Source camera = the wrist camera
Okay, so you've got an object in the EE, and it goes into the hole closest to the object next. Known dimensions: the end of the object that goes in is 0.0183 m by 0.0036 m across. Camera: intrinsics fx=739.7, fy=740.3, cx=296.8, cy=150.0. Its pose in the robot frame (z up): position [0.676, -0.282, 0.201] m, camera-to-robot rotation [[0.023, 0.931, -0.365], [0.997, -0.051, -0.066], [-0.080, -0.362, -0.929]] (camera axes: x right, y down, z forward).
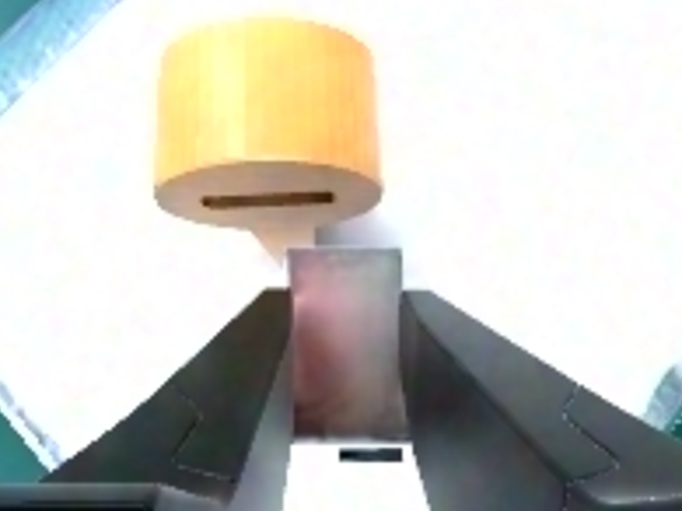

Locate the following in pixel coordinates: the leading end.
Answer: [341, 248]
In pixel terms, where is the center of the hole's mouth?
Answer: [269, 200]
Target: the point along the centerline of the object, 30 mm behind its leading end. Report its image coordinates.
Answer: [347, 456]
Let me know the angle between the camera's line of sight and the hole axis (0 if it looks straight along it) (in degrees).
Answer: 72 degrees
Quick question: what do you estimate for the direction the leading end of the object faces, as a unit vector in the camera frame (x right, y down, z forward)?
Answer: [0.00, -0.91, 0.41]
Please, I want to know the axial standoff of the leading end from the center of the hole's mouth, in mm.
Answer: 7 mm
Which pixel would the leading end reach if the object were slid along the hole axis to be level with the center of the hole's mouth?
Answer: [339, 204]
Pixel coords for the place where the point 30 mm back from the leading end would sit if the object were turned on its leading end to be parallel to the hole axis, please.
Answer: [351, 456]
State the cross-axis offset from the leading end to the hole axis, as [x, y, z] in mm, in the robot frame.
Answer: [0.0, -10.9, 3.6]
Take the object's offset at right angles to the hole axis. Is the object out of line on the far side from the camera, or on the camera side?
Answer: On the far side from the camera, 3 mm.
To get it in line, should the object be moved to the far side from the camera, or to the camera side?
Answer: To the camera side, 3 mm.
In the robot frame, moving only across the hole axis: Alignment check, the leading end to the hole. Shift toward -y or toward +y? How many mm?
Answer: -y, 11 mm
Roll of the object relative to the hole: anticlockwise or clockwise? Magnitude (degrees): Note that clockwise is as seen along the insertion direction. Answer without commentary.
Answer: Clockwise, 5 degrees
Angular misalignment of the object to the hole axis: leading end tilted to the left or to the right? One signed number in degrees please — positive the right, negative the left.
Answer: 1
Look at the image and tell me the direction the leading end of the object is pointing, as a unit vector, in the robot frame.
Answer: [-1.00, 0.02, -0.05]
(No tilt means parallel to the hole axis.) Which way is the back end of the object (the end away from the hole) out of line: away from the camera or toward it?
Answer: Toward it
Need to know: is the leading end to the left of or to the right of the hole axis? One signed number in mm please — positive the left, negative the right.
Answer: -11
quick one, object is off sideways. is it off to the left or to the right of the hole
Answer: to the right
